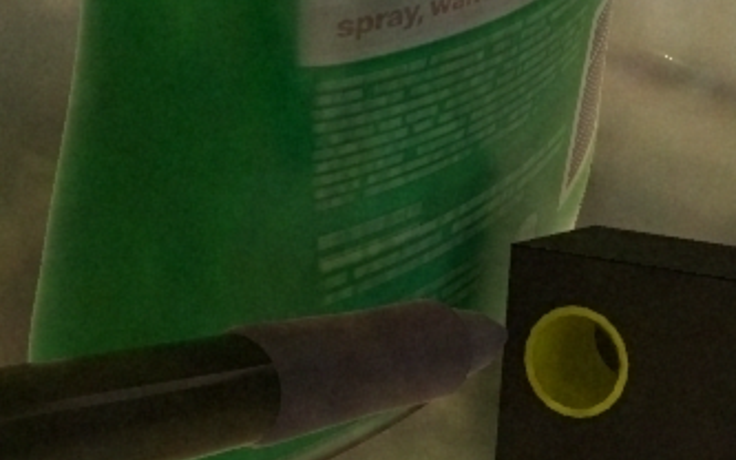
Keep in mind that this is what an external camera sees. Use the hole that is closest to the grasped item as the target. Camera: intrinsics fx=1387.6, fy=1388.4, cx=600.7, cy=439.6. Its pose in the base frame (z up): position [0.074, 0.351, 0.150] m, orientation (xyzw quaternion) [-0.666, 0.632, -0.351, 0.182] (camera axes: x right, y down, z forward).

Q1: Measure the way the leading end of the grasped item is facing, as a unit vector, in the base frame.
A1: [0.73, -0.56, -0.40]

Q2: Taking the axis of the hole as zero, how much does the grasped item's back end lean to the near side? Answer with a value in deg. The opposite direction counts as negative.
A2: -0.5

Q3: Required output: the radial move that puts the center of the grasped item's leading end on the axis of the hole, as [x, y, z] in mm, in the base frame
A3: [-4.3, -4.1, -3.2]

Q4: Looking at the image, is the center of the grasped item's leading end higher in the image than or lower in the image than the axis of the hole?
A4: Higher

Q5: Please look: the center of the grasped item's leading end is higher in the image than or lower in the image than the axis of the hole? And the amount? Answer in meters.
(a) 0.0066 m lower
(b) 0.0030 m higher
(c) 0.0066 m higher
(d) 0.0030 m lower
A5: c

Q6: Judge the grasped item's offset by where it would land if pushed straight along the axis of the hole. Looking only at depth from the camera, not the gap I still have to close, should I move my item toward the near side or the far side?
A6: Toward the near side.

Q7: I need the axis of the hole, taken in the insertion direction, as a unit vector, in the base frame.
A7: [0.77, -0.53, -0.37]

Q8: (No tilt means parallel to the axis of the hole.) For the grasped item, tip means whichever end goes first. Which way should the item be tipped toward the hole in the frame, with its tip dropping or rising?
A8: rising

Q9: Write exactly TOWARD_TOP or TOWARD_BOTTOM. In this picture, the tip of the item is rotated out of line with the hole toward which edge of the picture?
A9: TOWARD_BOTTOM

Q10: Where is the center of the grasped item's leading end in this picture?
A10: x=498, y=334

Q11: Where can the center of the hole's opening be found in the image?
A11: x=575, y=362

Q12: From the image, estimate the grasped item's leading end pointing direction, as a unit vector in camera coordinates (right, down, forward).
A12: [0.42, -0.17, 0.89]

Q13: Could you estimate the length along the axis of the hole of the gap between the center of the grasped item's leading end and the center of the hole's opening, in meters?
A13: 0.0143 m

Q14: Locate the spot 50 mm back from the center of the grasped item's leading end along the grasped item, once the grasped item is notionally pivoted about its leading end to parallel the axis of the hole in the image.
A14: x=236, y=425

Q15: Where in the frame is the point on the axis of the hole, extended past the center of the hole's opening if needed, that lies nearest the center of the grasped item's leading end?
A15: x=526, y=383

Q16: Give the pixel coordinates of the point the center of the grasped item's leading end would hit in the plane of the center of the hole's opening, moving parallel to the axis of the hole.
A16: x=549, y=317
